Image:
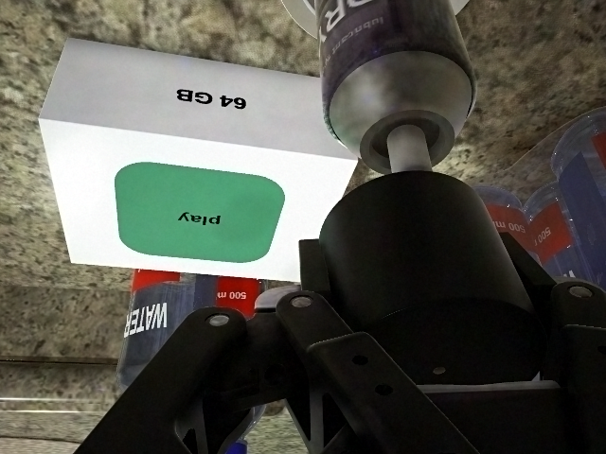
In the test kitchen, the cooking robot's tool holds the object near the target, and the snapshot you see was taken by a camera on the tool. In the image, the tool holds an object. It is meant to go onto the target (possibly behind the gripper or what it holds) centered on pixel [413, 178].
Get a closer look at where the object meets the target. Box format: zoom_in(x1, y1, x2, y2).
zoom_in(260, 134, 580, 454)
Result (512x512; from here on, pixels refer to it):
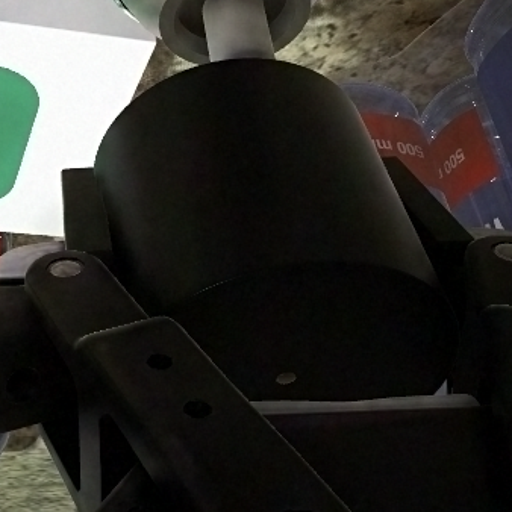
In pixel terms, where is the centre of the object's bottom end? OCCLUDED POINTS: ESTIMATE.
(227, 168)
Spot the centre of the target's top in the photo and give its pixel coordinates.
(244, 71)
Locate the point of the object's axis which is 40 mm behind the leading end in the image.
(276, 342)
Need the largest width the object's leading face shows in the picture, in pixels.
276 px
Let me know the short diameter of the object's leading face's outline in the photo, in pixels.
195 px
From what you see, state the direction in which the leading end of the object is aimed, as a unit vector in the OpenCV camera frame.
[-0.05, -0.66, 0.75]
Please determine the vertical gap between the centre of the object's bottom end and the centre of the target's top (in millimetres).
14.4 mm
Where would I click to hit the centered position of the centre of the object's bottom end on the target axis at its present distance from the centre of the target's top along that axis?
(257, 133)
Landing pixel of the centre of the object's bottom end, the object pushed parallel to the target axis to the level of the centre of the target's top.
(217, 108)
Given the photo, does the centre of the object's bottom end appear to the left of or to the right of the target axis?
Left
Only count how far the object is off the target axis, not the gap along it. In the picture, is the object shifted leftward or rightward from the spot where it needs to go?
It's shifted leftward.
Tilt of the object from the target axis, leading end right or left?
Left
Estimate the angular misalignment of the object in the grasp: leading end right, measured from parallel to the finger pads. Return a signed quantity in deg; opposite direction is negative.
-1.1
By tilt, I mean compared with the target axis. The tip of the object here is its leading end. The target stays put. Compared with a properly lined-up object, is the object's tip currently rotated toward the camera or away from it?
The tip is rotated 12.7° away from the camera.
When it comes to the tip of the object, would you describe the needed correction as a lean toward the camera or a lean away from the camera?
Toward
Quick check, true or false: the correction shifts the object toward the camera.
True
